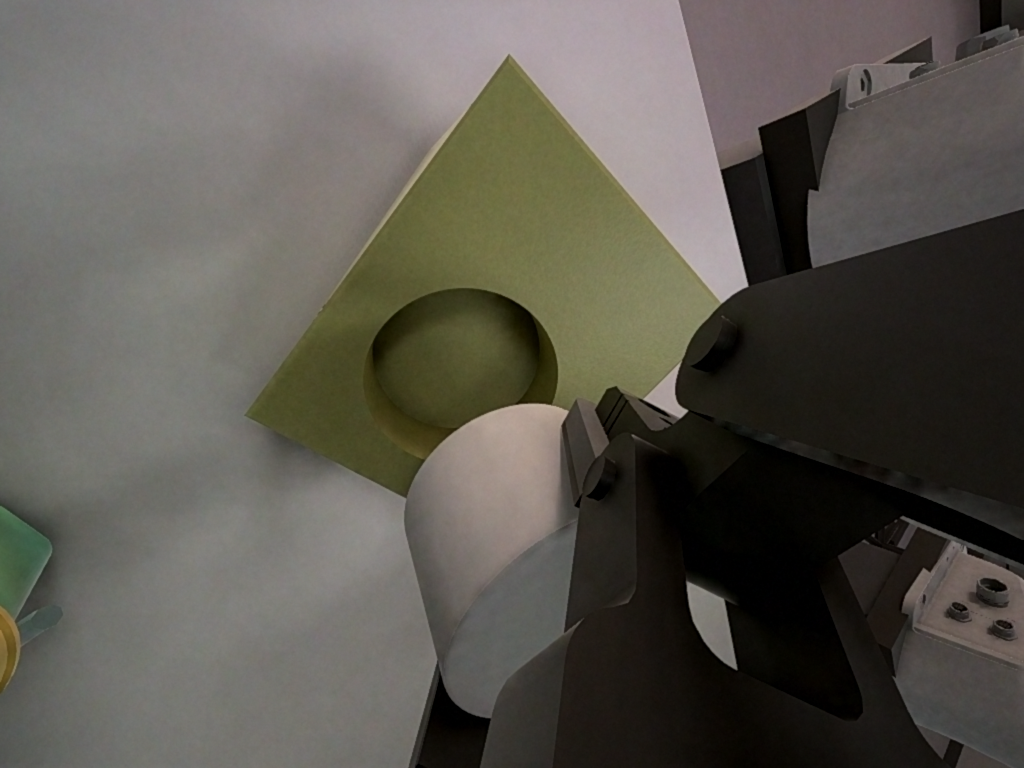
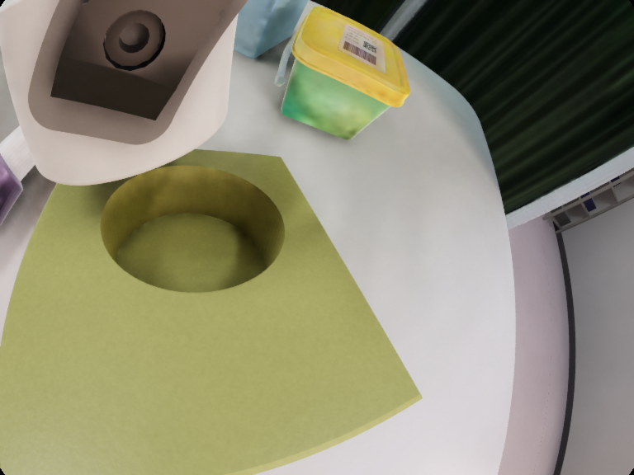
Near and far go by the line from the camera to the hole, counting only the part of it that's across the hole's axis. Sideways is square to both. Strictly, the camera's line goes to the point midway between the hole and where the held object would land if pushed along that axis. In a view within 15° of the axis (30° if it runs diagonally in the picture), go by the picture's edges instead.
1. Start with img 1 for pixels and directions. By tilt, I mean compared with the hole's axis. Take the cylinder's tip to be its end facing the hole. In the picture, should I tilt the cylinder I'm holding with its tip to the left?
No

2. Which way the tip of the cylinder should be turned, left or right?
It should be turned to the right.

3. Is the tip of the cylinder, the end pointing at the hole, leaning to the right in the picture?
No

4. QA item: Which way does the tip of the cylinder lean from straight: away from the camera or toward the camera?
The tip leans 4° toward the camera.

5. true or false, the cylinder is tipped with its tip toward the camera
true

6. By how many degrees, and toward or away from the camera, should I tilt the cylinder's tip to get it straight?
4 degrees, away from the camera.

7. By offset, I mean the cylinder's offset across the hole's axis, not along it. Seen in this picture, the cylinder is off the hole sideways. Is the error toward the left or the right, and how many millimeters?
Toward the right, 4.6 mm

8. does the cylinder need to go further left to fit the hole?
yes

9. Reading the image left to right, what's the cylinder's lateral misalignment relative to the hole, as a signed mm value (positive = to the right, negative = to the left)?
+4.6 mm

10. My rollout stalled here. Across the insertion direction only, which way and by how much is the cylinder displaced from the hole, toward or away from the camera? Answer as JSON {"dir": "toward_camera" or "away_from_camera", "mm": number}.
{"dir": "away_from_camera", "mm": 22.5}
